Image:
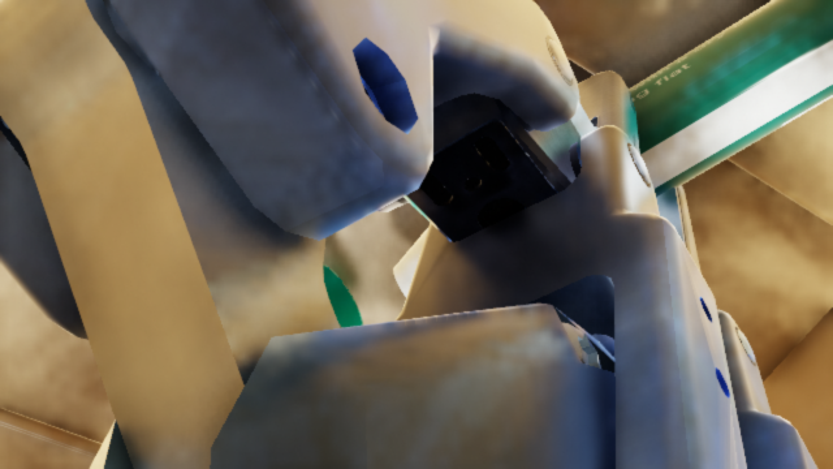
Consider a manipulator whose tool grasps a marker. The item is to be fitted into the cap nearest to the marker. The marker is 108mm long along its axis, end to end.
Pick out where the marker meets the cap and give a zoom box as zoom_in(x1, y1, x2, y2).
zoom_in(270, 240, 450, 420)
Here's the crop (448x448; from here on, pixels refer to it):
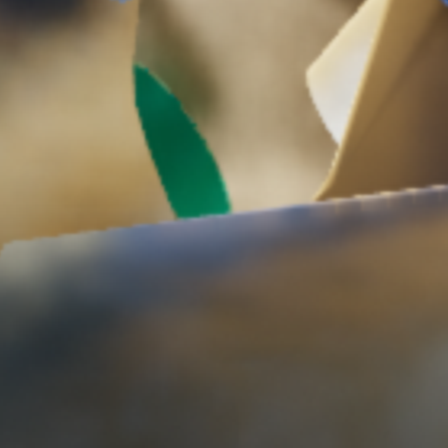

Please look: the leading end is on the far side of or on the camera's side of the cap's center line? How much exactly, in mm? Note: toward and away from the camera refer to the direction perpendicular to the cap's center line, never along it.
2 mm to the far side

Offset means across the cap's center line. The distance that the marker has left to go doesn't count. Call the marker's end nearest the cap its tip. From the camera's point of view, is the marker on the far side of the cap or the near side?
The far side

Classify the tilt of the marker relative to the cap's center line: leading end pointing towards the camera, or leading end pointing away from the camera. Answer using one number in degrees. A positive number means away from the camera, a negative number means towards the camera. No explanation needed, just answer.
0

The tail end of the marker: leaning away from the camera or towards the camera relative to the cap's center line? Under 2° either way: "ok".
ok
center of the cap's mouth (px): (169, 147)
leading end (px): (338, 117)
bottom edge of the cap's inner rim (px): (223, 235)
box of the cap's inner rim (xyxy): [106, 60, 229, 237]
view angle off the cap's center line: 71°
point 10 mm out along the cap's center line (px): (282, 76)
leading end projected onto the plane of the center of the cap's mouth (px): (209, 197)
